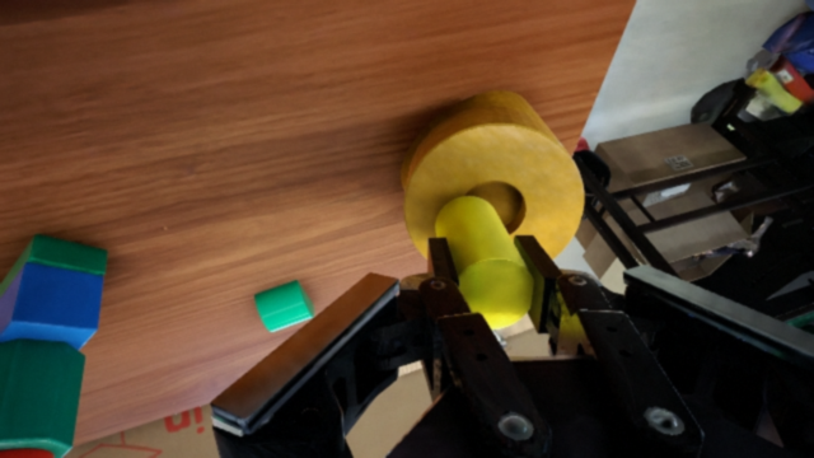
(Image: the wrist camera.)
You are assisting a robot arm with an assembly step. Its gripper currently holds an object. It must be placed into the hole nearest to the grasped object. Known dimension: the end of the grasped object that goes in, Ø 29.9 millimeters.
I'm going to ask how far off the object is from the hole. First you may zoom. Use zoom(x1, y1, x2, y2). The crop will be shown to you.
zoom(340, 170, 540, 370)
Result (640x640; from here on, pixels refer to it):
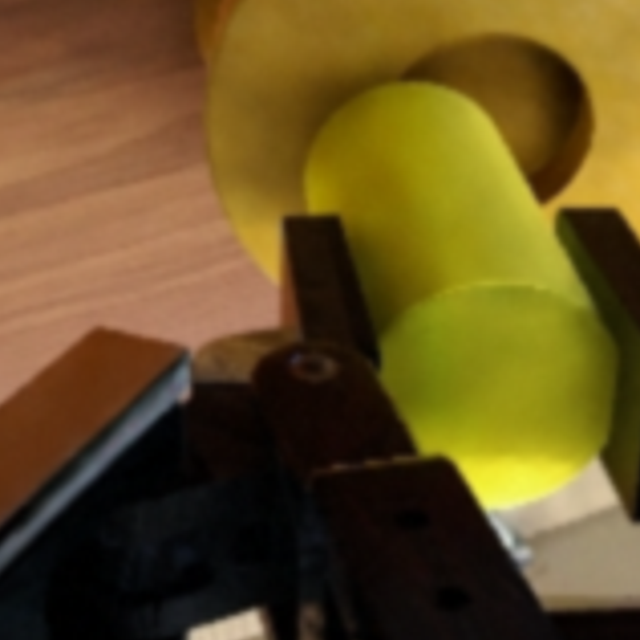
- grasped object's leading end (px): (404, 174)
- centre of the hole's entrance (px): (485, 131)
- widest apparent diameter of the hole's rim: 216 px
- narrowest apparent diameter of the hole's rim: 188 px
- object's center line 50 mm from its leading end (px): (467, 358)
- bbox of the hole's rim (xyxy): [379, 32, 593, 223]
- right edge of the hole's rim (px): (594, 113)
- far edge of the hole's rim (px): (499, 221)
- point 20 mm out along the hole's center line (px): (501, 200)
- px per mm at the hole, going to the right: 6.9
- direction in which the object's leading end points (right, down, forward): [-0.02, -0.43, 0.90]
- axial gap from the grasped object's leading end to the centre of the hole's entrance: 2 mm
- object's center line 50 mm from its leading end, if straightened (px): (427, 383)
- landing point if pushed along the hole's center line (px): (404, 169)
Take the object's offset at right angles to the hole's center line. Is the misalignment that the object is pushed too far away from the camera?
Yes
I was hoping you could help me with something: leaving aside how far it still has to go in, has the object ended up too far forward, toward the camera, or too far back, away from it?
back
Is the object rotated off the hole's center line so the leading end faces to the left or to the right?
left
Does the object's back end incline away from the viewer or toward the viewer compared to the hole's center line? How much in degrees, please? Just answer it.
toward, 3°
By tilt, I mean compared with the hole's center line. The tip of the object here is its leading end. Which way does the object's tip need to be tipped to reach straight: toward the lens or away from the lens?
Toward the lens, by 3°.
